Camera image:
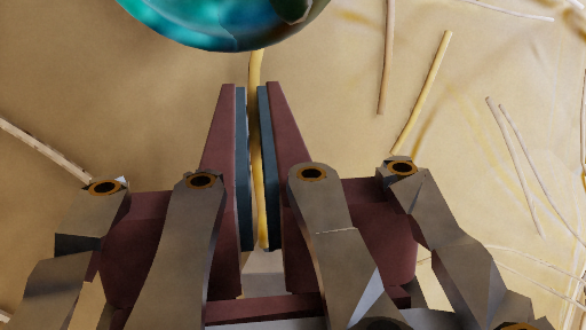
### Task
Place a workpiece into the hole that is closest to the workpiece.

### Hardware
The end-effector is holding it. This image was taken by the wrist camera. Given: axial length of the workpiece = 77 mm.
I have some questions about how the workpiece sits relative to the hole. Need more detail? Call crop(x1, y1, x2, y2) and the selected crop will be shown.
crop(210, 160, 330, 280)
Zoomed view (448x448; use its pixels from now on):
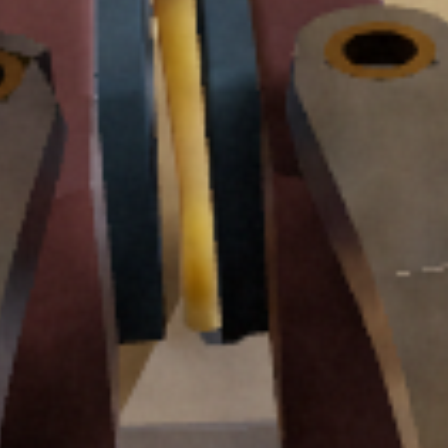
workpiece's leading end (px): (202, 325)
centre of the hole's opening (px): (227, 331)
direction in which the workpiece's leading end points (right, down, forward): [0.02, 0.95, 0.31]
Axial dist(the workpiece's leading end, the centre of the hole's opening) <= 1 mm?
yes
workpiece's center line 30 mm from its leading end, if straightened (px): (144, 33)
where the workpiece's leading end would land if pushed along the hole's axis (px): (202, 328)
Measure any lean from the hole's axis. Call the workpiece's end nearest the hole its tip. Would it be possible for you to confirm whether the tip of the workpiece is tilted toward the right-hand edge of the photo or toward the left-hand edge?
It is tilted toward the left-hand edge.
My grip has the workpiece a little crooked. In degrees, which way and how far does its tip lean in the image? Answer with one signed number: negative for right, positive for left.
8°
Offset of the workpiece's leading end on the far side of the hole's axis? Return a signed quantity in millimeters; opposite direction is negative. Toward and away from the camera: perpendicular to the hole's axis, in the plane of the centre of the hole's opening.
+1.7
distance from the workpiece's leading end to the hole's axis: 2.8 mm
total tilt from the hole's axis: 8 degrees
